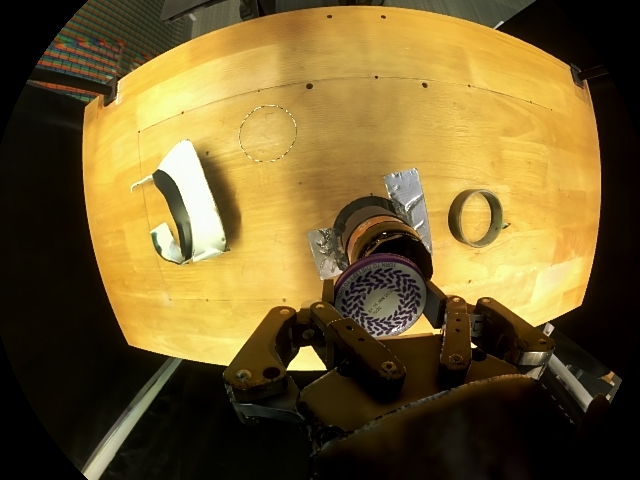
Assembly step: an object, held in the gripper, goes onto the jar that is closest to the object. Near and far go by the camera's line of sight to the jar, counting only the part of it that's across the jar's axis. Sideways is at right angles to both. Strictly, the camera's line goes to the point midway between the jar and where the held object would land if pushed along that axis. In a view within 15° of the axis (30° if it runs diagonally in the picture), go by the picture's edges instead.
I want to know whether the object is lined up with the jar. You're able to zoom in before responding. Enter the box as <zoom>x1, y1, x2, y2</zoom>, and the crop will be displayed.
<zoom>260, 160, 500, 400</zoom>
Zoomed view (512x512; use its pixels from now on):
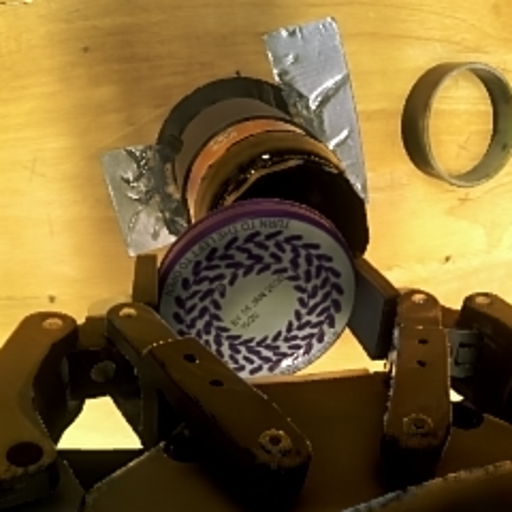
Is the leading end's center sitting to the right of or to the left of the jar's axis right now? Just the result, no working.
Left
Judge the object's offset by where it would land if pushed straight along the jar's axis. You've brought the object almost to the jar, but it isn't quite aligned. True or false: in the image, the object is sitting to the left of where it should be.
True
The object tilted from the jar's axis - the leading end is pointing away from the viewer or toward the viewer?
Toward
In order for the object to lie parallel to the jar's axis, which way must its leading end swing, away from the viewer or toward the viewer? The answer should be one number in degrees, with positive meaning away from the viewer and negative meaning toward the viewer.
4
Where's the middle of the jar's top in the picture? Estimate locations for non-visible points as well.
[295, 244]
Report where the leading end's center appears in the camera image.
[255, 293]
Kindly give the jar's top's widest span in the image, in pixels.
160
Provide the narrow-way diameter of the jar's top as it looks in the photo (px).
140
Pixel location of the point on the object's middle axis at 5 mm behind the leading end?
[258, 302]
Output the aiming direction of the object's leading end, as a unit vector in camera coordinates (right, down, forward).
[0.05, -0.31, 0.95]
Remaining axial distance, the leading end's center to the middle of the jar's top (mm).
22.6 mm
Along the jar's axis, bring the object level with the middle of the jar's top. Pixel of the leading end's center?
[244, 264]
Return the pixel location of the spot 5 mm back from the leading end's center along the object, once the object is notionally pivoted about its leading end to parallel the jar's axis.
[258, 300]
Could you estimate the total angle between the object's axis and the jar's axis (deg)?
4
